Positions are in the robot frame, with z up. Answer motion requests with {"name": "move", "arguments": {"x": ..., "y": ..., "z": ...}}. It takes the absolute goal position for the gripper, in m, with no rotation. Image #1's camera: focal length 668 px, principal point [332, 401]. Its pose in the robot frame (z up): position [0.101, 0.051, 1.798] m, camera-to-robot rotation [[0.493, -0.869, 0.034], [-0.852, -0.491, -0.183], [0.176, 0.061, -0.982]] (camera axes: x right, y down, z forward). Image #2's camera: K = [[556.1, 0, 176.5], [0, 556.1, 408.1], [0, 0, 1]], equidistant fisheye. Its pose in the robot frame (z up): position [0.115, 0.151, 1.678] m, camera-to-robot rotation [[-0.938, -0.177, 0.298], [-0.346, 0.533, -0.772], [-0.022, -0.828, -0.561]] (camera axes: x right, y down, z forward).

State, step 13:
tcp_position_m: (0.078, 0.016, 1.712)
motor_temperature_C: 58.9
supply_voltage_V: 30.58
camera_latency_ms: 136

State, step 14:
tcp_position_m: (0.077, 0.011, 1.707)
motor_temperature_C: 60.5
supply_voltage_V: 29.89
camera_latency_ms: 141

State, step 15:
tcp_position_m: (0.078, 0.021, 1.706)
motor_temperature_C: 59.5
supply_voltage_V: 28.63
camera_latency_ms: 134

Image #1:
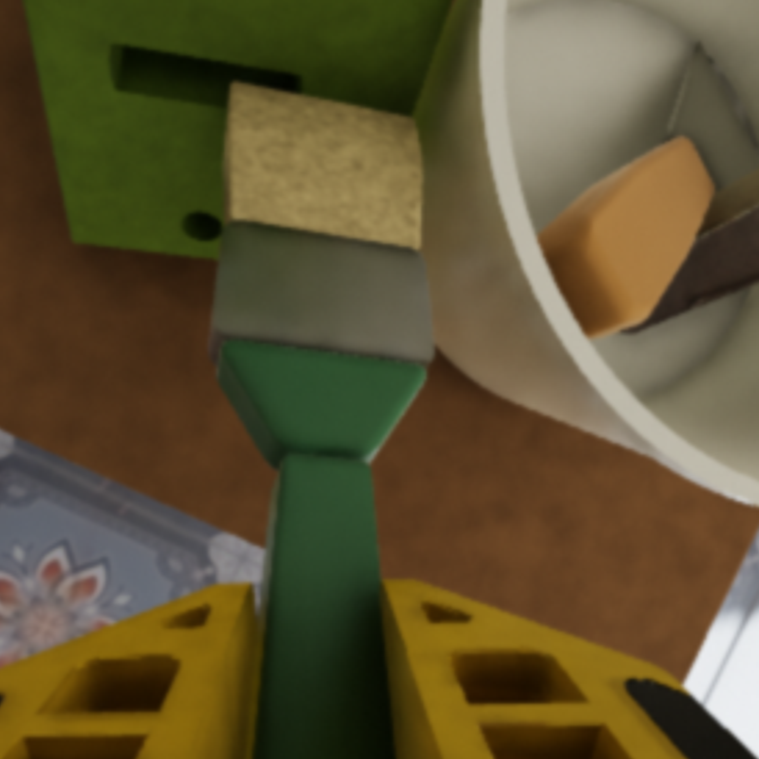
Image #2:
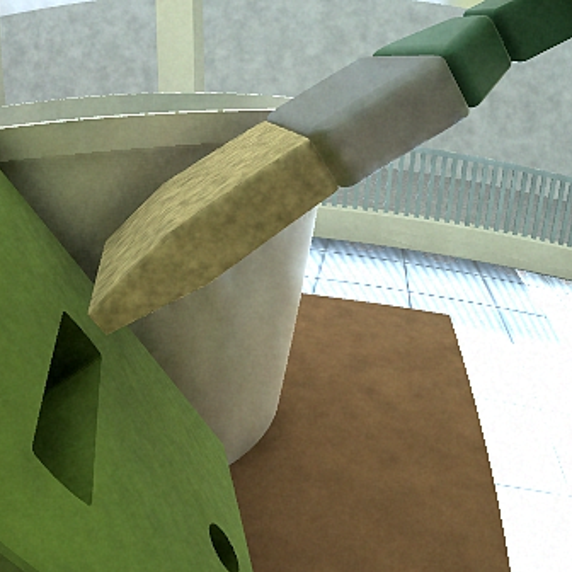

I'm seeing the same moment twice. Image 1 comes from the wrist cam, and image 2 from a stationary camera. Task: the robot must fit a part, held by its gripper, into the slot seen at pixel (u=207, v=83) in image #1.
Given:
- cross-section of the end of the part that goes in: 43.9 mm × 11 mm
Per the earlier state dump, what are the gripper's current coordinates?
(0.078, 0.021, 1.706)
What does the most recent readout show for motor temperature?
59.5 C
